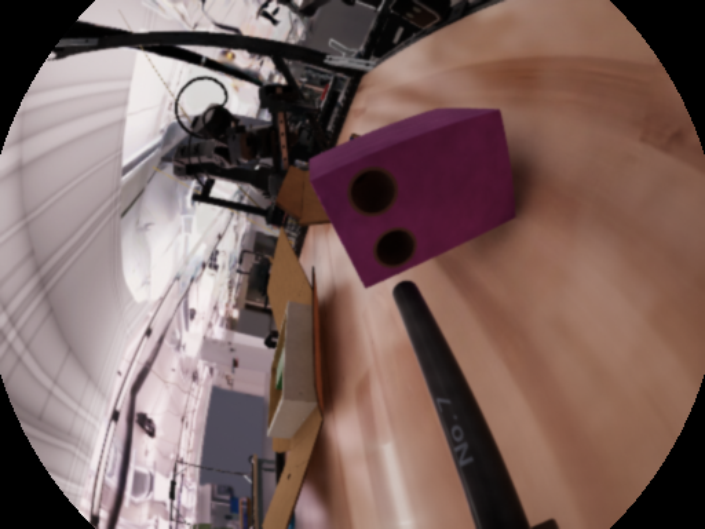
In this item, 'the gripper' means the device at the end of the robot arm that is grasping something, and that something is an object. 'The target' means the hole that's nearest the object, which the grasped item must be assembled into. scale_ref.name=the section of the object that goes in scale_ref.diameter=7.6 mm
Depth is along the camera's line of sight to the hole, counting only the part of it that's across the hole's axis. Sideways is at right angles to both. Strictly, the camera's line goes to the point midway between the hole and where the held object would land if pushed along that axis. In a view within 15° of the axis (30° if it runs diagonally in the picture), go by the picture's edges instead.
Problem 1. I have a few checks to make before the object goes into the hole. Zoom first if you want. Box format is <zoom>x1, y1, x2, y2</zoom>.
<zoom>310, 200, 480, 370</zoom>
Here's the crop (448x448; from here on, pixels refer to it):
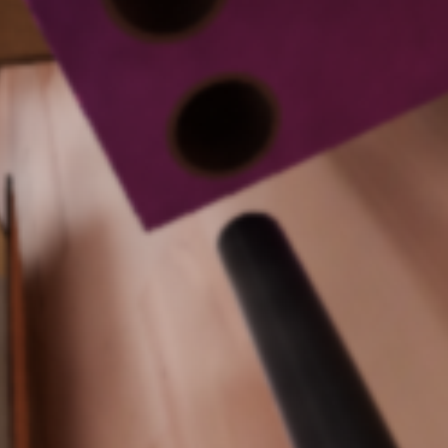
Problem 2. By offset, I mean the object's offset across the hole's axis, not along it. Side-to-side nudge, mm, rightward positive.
4.0 mm
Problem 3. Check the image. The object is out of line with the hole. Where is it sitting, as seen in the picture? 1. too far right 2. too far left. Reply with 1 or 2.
2
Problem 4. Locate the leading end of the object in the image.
[244, 229]
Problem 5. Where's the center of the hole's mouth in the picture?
[224, 127]
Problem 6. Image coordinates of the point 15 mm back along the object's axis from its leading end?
[291, 330]
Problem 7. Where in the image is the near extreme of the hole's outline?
[202, 88]
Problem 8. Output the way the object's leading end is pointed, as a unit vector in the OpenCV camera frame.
[-0.13, -0.53, 0.84]
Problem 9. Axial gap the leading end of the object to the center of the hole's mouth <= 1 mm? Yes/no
No
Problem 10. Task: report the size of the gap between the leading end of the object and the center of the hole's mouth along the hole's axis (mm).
17.4
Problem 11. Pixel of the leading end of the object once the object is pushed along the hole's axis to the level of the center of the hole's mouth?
[199, 148]
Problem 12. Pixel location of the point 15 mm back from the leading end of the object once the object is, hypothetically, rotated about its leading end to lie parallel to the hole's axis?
[295, 329]
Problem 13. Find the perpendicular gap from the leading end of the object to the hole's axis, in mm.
4.1
